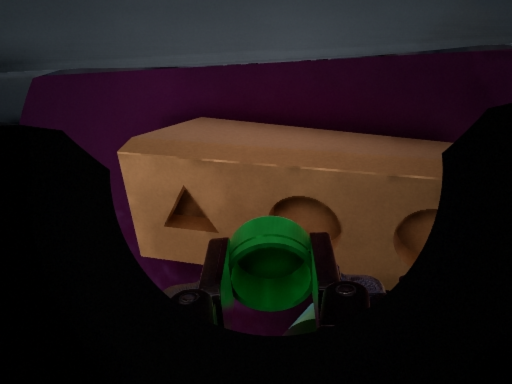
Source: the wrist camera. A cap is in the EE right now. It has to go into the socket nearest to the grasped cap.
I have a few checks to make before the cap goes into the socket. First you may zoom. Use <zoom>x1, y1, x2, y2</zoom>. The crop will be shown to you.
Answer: <zoom>190, 70, 440, 320</zoom>
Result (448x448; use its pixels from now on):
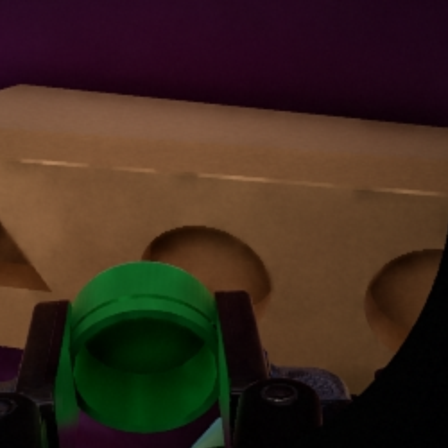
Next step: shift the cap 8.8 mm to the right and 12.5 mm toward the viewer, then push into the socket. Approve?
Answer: Not yet. That move goes the wrong way. Tilt the cap's back end 16° to the left and 5° away from the viewer, pivoting on its leading end. Move the cap 8.8 mm to the right and 12.5 mm away from the viewer. Then push it straight in.
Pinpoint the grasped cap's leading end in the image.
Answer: (143, 317)
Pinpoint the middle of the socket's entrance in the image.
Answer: (204, 283)
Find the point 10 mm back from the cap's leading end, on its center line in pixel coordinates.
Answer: (144, 350)
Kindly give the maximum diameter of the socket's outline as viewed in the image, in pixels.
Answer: 137
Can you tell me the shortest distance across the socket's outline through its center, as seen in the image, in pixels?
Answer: 107
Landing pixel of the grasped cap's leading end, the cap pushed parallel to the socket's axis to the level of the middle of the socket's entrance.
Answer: (184, 226)
